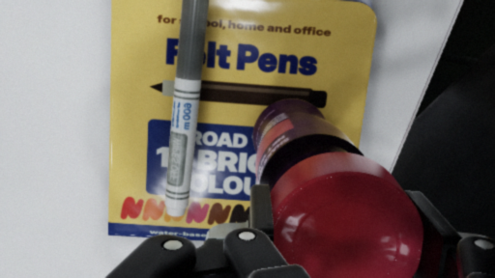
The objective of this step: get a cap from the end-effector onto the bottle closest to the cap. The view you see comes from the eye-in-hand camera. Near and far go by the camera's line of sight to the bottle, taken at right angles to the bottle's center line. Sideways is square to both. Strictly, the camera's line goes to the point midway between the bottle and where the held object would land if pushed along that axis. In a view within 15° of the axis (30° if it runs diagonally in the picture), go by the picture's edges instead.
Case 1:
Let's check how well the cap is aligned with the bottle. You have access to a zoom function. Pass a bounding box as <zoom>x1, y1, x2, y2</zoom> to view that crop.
<zoom>230, 48, 460, 278</zoom>
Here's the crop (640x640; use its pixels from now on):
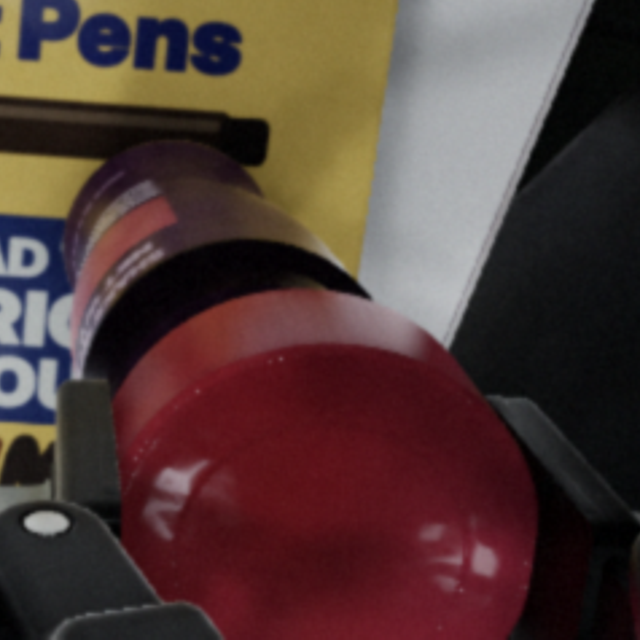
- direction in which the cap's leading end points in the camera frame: [0.03, -0.27, 0.96]
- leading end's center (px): (291, 474)

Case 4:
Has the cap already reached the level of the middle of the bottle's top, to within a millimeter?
no
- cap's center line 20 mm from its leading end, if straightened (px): (329, 550)
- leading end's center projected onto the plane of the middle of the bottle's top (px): (254, 401)

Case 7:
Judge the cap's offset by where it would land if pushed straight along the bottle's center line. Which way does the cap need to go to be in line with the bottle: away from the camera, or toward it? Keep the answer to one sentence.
It needs to go away from the camera.
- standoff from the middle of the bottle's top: 25.1 mm
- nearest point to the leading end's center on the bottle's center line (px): (291, 498)
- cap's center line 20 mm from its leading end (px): (319, 554)
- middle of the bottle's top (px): (254, 422)
